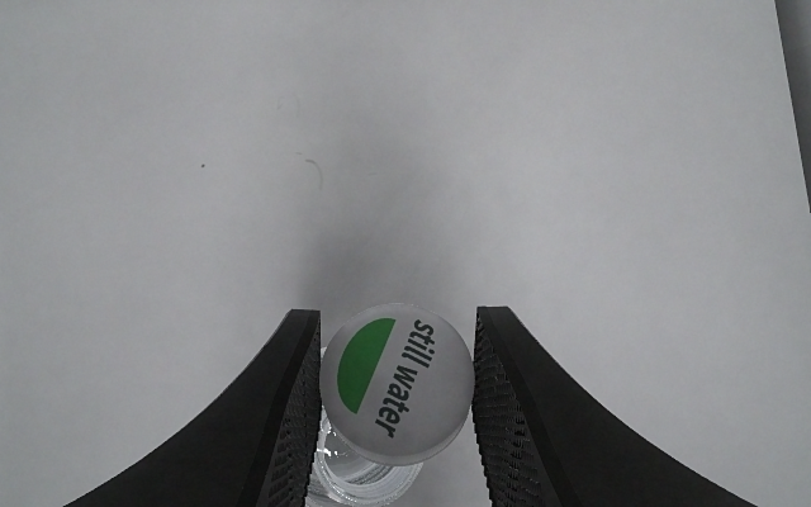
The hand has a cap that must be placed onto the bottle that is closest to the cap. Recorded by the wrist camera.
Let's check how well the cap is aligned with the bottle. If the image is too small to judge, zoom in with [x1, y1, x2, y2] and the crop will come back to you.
[240, 157, 590, 507]
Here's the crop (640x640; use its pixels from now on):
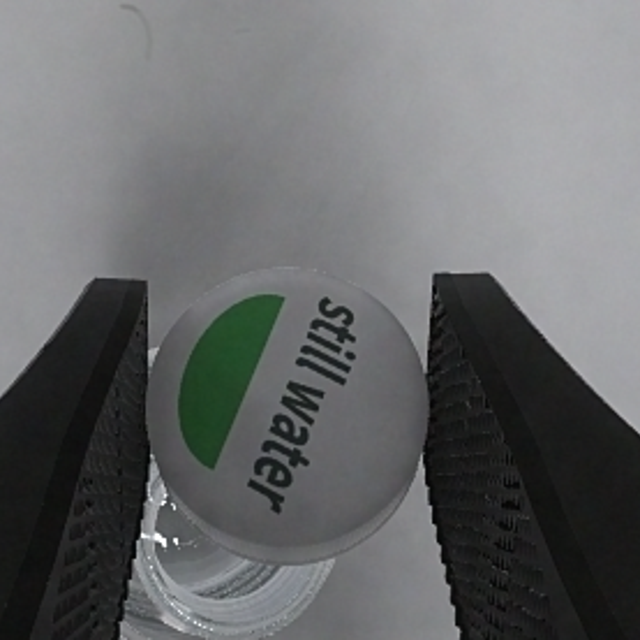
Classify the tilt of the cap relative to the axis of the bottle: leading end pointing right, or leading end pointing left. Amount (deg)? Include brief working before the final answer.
Leading end at (288, 425)
10 mm back along its center line: (287, 401)
If it were straight, that would be at (302, 426)
The difference has a component of 14.2 px left
At about 9.07 px/mm, that's 14.2 / 9.07 = 1.6 mm
Its back end leans asin(1.6 / 10) = 9° that way, so its leading end points right
=> right, 9 degrees
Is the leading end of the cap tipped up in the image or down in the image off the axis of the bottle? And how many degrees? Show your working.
Leading end at (288, 425)
10 mm back along its center line: (287, 401)
If it were straight, that would be at (302, 426)
The difference has a component of 25.7 px up in the image
At about 9.44 px/mm, that's 25.7 / 9.44 = 2.7 mm
Its back end leans asin(2.7 / 10) = 16° that way, so its leading end points down in the image
=> down, 16 degrees
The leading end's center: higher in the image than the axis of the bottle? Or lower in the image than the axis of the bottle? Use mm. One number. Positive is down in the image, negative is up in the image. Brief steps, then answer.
Leading end at (288, 425), bottle at (237, 535)
Gap along the axis ≈ 19.3 mm
Pushed straight on, it lands at (266, 423)
Its miss has a component of 111.0 px up in the image
Scale that way ≈ 7.83 px/mm
Offset = 111.0 / 7.83 = 14.2 mm
=> -14.2
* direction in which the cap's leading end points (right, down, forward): [0.00, 0.47, 0.88]
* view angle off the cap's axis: 15 degrees
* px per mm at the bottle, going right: 7.6
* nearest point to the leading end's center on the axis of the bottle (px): (256, 553)
